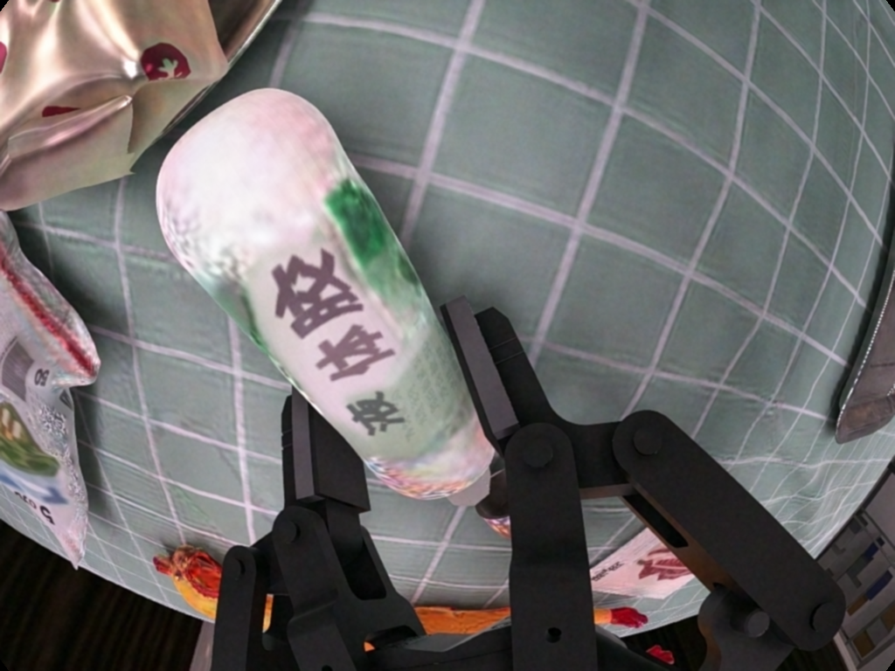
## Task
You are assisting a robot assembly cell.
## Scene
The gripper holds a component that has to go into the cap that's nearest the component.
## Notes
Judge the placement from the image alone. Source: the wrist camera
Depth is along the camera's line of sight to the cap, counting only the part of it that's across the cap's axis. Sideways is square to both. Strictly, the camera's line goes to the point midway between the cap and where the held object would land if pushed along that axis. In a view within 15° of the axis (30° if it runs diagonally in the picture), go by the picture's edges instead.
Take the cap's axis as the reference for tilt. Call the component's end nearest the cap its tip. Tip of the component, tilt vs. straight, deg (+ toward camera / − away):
-9°
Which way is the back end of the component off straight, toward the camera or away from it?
Toward the camera, by 9°.
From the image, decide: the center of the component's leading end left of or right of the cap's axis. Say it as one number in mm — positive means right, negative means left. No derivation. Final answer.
-7.3
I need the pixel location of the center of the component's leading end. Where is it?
(469, 482)
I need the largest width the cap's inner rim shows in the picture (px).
55 px
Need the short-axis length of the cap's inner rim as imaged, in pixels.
40 px
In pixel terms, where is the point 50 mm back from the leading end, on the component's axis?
(391, 386)
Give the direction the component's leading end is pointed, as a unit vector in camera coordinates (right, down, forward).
[0.41, 0.72, 0.56]
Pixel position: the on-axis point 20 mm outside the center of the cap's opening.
(481, 459)
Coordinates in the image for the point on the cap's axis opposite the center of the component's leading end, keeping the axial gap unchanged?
(489, 471)
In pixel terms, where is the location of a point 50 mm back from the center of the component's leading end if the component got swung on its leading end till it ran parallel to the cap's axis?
(388, 369)
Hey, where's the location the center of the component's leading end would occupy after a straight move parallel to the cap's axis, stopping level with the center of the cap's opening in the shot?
(484, 502)
